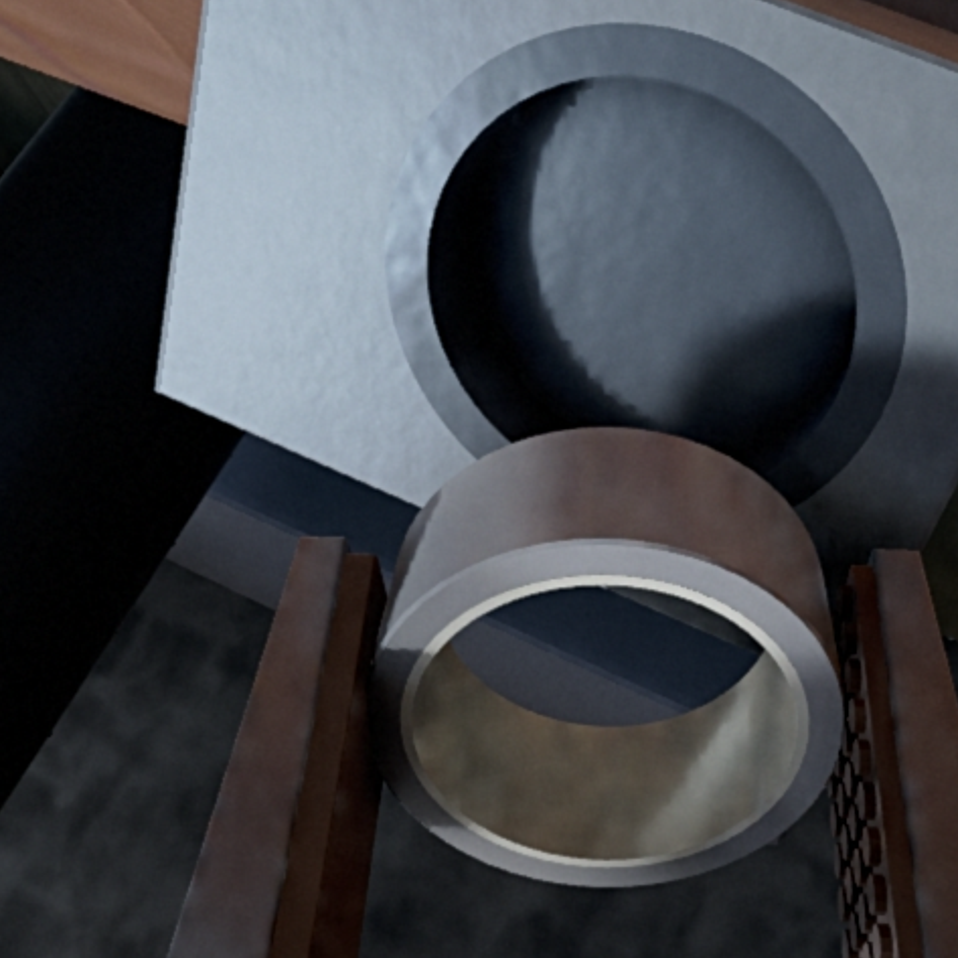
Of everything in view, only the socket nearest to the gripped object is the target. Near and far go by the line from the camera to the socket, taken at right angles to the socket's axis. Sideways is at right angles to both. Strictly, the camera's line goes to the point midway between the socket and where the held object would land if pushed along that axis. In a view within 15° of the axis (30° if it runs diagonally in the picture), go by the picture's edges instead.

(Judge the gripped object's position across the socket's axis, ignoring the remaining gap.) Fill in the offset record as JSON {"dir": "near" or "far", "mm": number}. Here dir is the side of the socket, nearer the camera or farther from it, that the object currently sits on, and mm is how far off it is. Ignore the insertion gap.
{"dir": "far", "mm": 26.0}

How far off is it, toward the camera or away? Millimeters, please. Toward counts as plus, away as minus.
-26.0 mm

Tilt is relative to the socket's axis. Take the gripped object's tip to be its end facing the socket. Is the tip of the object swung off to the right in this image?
No.

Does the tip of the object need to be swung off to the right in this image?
Yes.

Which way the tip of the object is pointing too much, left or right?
It points too much to the left.

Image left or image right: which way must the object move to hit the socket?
Image left

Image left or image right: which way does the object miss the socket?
Image right

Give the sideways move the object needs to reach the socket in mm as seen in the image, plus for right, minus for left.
-15.7 mm
